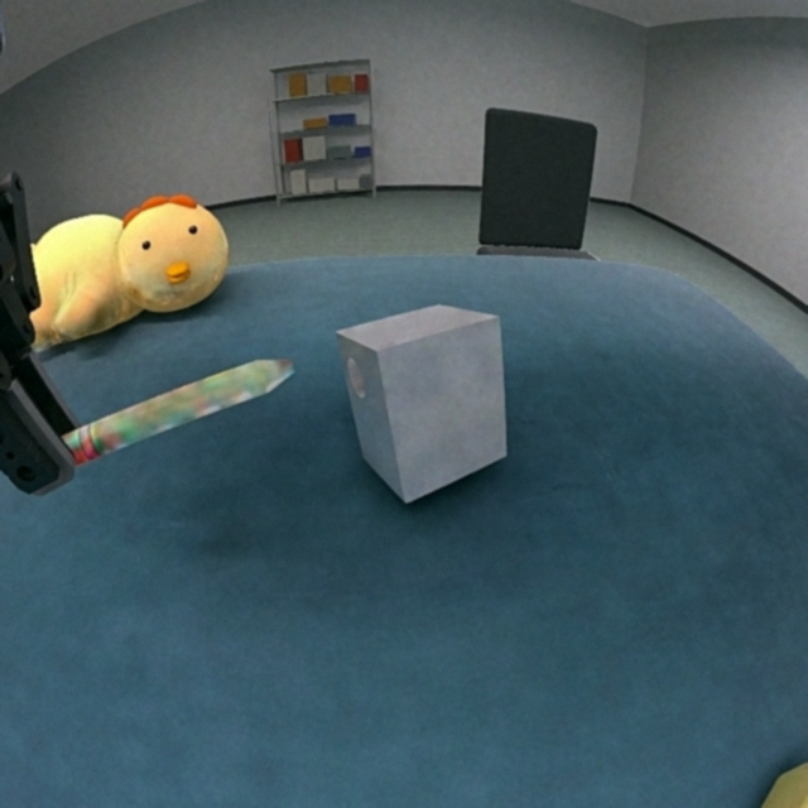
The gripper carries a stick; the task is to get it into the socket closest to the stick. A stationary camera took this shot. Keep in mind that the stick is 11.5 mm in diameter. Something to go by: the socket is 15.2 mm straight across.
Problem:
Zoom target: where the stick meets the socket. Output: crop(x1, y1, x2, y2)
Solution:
crop(190, 200, 450, 460)
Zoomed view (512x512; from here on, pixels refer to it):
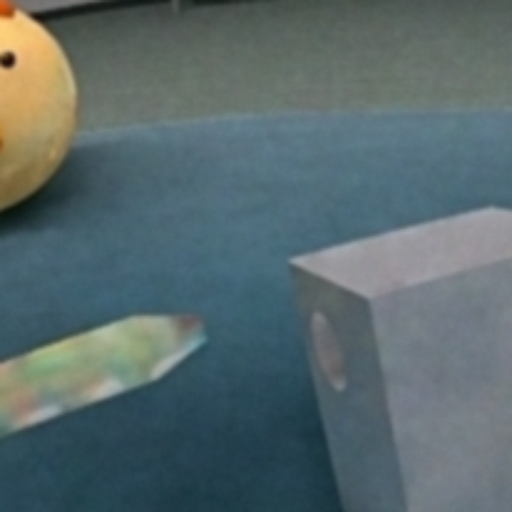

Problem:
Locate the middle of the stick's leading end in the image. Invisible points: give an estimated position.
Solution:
(204, 327)

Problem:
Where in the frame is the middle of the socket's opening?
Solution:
(328, 351)

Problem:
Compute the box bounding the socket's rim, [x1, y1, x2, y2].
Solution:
[311, 312, 345, 390]

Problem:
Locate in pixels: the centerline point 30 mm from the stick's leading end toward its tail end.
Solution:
(41, 385)

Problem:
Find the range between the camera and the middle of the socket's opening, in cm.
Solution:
14.5 cm

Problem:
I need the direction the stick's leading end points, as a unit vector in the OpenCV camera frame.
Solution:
[0.87, -0.33, 0.36]

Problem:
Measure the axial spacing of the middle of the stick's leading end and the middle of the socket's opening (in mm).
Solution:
21.1 mm

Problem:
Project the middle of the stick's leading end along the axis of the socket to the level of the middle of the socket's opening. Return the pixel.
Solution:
(314, 294)

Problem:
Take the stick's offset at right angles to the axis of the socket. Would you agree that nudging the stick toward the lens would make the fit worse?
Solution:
Yes

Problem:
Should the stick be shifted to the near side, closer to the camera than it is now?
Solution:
No
